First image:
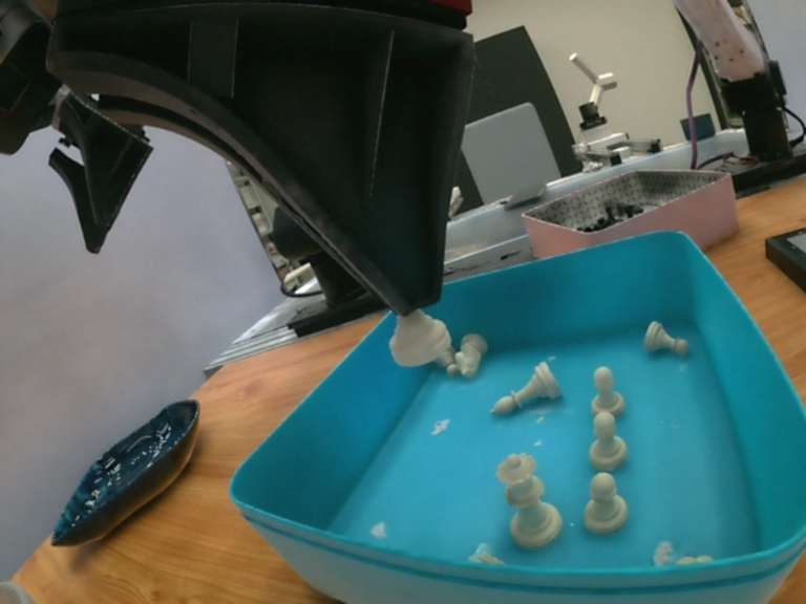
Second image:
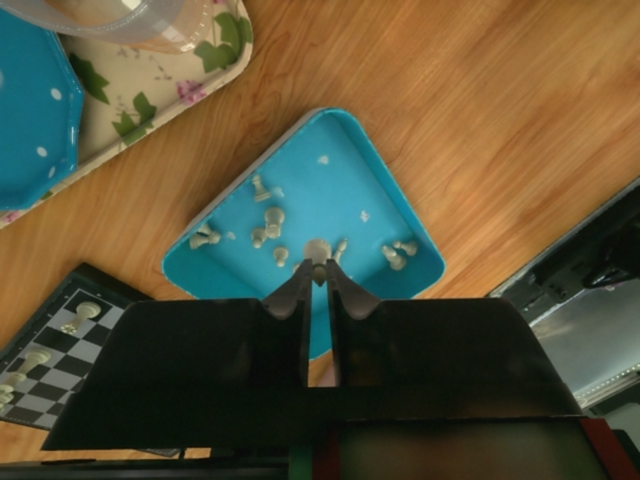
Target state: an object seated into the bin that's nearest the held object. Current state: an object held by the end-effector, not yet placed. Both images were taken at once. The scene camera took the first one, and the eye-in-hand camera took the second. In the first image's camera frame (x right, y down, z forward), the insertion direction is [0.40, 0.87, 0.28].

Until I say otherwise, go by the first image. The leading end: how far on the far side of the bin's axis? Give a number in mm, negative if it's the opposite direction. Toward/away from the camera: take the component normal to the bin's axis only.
-15
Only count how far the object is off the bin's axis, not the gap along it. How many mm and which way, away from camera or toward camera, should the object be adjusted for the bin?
15 mm away from the camera.
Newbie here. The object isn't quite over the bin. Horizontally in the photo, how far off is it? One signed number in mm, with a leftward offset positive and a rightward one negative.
+28 mm
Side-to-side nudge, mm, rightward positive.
28 mm
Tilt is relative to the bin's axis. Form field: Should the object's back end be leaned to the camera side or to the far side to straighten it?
The back end should be leaned 3° to the far side.
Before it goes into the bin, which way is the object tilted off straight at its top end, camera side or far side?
Camera side
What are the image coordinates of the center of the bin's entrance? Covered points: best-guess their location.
(503, 343)
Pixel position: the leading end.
(422, 349)
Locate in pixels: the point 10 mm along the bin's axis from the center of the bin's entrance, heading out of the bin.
(496, 320)
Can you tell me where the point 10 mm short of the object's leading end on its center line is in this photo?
(412, 324)
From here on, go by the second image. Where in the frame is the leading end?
(316, 250)
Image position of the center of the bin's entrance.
(317, 271)
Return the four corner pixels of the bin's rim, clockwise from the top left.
(152, 269), (340, 96), (450, 272), (305, 365)
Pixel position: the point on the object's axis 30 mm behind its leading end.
(319, 277)
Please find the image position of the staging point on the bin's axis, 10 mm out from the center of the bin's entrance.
(319, 278)
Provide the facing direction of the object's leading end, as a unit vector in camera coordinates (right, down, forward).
[-0.06, -0.50, 0.86]
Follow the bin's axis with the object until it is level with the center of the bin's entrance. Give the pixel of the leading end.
(314, 238)
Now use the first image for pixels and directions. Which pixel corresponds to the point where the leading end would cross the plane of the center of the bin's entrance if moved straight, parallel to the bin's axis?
(441, 389)
